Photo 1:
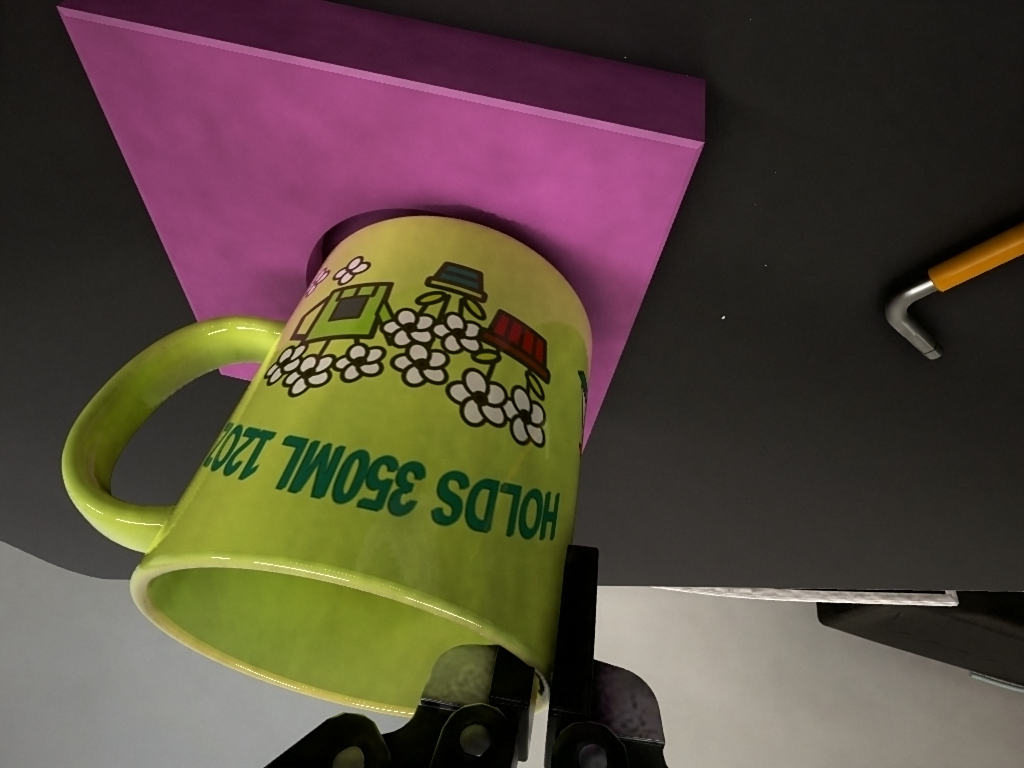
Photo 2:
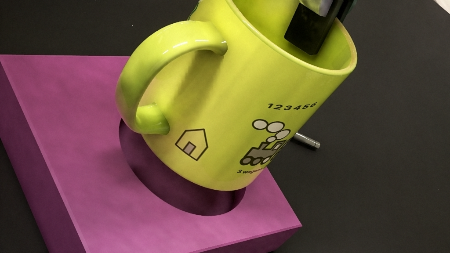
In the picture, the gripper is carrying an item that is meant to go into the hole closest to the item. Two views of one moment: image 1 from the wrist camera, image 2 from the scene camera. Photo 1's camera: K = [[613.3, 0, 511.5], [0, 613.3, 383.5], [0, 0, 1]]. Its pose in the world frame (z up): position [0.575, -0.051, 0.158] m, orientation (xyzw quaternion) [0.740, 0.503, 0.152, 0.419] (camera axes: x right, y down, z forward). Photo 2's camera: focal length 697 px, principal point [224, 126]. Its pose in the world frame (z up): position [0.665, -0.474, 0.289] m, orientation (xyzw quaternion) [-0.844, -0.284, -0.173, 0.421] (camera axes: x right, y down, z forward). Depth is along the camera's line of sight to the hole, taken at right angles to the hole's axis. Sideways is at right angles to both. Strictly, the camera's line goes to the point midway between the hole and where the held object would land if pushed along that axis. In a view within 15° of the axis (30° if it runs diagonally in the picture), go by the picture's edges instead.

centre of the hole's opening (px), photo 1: [435, 321]
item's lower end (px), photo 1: [453, 332]
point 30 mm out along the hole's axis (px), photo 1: [407, 395]
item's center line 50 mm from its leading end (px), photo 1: [408, 470]
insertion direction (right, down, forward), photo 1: [0.20, -0.77, 0.60]
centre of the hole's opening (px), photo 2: [185, 153]
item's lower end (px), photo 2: [197, 135]
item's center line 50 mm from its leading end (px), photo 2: [243, 76]
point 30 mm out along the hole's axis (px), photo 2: [212, 121]
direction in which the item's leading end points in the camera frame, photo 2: [-0.52, 0.66, 0.54]
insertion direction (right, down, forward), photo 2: [-0.53, 0.61, 0.59]
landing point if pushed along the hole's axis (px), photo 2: [190, 143]
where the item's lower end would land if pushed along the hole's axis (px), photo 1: [460, 313]
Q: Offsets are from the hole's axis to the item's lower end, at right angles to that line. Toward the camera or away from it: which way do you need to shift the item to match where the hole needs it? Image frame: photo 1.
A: Away
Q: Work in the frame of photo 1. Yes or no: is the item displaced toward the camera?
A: Yes
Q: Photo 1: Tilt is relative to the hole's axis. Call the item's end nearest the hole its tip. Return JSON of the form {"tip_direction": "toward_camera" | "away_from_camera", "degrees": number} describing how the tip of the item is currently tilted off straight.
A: {"tip_direction": "away_from_camera", "degrees": 3}
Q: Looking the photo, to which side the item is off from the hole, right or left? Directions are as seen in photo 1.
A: Right
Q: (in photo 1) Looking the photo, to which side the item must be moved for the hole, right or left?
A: Left
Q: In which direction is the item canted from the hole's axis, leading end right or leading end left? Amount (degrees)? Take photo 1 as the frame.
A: left, 1 degree
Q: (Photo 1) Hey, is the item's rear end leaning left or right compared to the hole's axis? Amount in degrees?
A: right, 1 degree
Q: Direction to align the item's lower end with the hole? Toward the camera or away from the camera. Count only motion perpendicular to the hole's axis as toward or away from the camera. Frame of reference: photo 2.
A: toward
